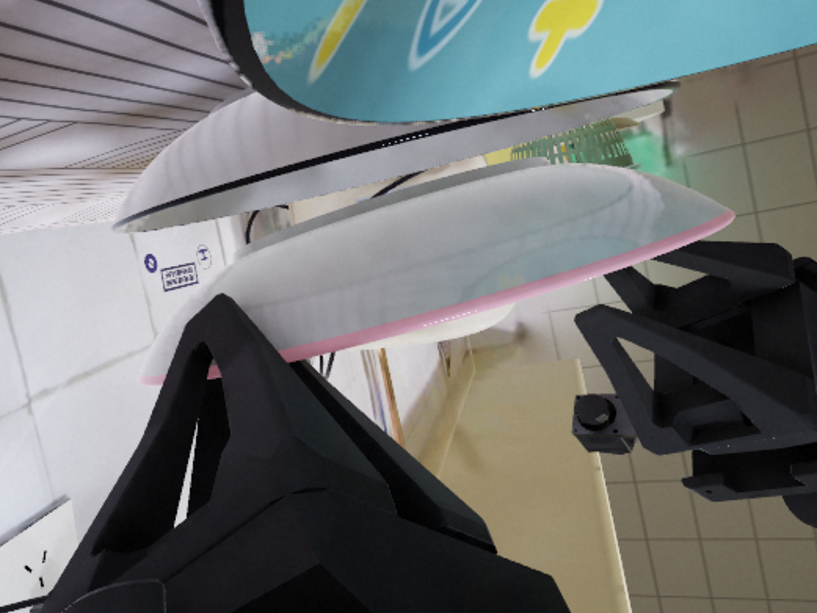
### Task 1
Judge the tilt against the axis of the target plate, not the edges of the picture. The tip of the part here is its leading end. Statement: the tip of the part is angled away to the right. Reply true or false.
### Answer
false

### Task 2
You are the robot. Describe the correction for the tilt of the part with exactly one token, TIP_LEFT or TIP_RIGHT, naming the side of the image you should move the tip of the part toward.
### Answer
TIP_RIGHT

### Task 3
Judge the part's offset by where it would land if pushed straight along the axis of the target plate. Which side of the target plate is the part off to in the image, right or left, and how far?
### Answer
Left, 1 mm

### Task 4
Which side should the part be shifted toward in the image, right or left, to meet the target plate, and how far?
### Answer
Right, 1 mm

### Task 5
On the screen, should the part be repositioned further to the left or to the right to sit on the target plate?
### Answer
It should be repositioned further to the right.

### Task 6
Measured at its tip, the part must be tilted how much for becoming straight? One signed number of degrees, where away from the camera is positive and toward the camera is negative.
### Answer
-6°
